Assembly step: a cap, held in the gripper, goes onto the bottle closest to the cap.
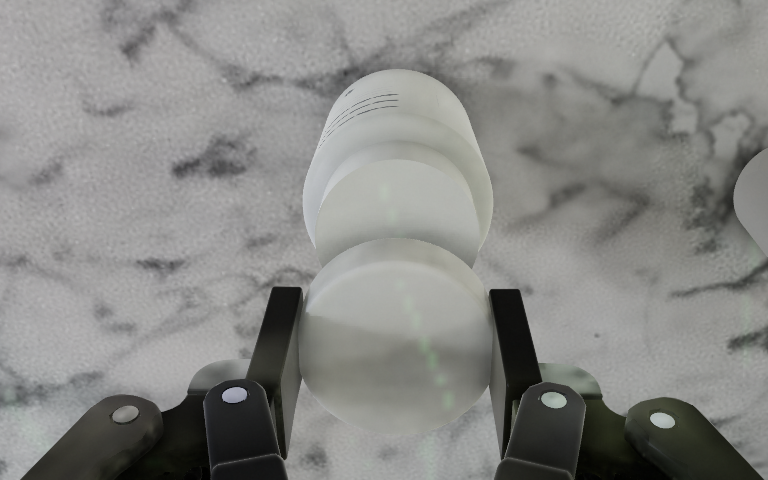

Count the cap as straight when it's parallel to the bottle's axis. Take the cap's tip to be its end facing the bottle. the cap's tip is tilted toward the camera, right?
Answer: yes
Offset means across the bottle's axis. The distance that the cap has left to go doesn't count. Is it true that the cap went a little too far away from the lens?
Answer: Yes
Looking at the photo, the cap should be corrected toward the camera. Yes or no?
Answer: Yes
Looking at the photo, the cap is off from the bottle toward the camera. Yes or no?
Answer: No
